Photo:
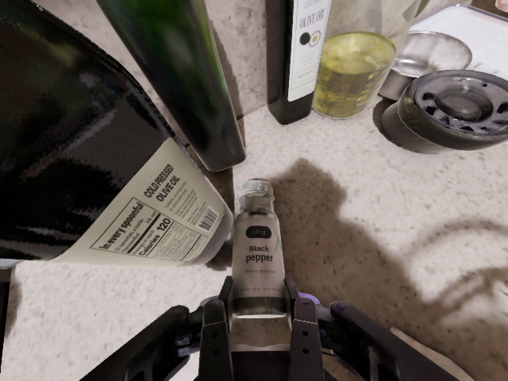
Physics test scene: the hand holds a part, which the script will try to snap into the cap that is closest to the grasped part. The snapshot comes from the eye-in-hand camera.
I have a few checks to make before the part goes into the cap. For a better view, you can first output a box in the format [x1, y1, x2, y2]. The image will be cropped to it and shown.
[160, 140, 350, 330]
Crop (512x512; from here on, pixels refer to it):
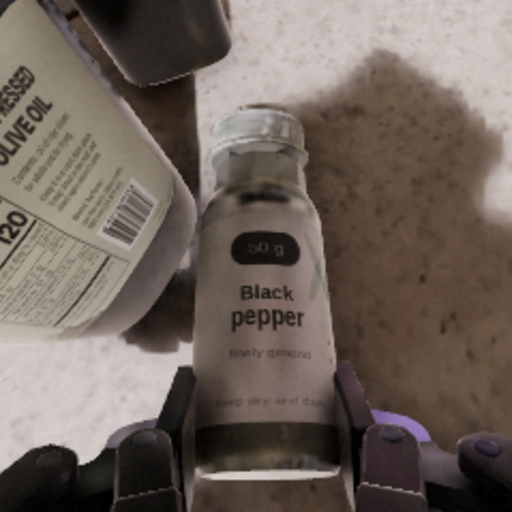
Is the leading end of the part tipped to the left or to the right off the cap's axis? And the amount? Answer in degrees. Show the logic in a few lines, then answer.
Leading end at (259, 177)
50 mm back along its center line: (262, 298)
If it were straight, that would be at (265, 305)
The difference has a component of 2.5 px to the left
At about 2.86 px/mm, that's 2.5 / 2.86 = 0.9 mm
Its rear end leans asin(0.9 / 50) = 1° that way, so its leading end points to the right
Answer: right, 1°
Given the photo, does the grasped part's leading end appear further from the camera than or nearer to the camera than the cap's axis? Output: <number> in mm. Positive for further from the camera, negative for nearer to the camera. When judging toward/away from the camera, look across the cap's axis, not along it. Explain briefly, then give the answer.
Leading end at (259, 177), cap at (257, 162)
Gap along the axis ≈ 7.9 mm
Pushed straight in, it lands at (258, 160)
Its miss has a component of 2.3 px nearer to the camera
Scale that way ≈ 1.02 px/mm
Offset = 2.3 / 1.02 = 2.3 mm
Answer: -2.3
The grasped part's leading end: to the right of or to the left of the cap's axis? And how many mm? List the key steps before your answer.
Leading end at (259, 177), cap at (257, 162)
Gap along the axis ≈ 7.9 mm
Pushed straight in, it lands at (258, 160)
Its miss has a component of 1.5 px to the right
Scale that way ≈ 2.38 px/mm
Offset = 1.5 / 2.38 = 0.6 mm
Answer: right, 0.6 mm
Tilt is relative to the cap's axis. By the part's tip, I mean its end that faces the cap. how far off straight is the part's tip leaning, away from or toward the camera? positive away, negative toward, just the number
+11°
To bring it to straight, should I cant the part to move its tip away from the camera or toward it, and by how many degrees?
Tip toward the camera, 11°
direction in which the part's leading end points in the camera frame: [-0.01, -0.77, 0.63]
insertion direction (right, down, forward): [-0.04, -0.88, 0.48]
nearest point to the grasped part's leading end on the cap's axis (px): (257, 179)
